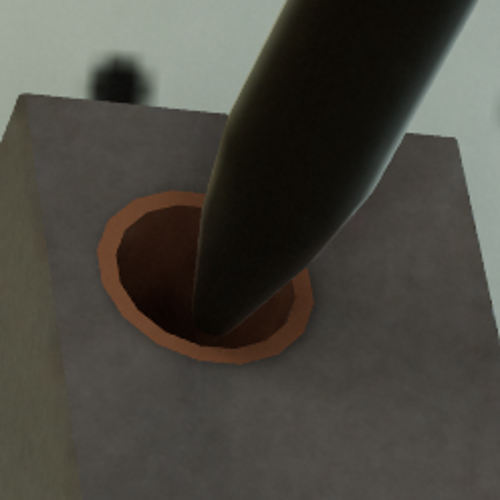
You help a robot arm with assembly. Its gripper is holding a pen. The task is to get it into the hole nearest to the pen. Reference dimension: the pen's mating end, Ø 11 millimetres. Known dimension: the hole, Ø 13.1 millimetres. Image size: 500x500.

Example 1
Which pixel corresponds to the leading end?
(212, 319)
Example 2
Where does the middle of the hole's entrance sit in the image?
(206, 276)
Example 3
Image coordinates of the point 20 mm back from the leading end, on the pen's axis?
(312, 127)
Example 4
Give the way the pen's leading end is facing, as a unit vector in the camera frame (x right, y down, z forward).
[-0.38, 0.65, 0.66]
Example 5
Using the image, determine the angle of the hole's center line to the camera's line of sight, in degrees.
44
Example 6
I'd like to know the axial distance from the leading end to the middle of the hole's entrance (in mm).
1
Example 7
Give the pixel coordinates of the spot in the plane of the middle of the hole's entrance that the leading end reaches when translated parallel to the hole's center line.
(207, 330)
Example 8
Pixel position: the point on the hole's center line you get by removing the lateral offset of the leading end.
(210, 265)
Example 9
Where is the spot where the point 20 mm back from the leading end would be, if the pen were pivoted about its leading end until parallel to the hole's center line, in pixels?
(296, 132)
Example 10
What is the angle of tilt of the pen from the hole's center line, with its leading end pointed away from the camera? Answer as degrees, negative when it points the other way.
-3
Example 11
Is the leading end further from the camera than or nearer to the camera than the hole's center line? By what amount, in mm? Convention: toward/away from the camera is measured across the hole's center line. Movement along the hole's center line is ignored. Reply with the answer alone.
5 mm nearer
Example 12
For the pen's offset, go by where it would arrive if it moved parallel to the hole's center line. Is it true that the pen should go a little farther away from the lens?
Yes
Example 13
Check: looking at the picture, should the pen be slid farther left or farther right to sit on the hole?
Farther left
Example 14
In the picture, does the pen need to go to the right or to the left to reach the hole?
It needs to go to the left.
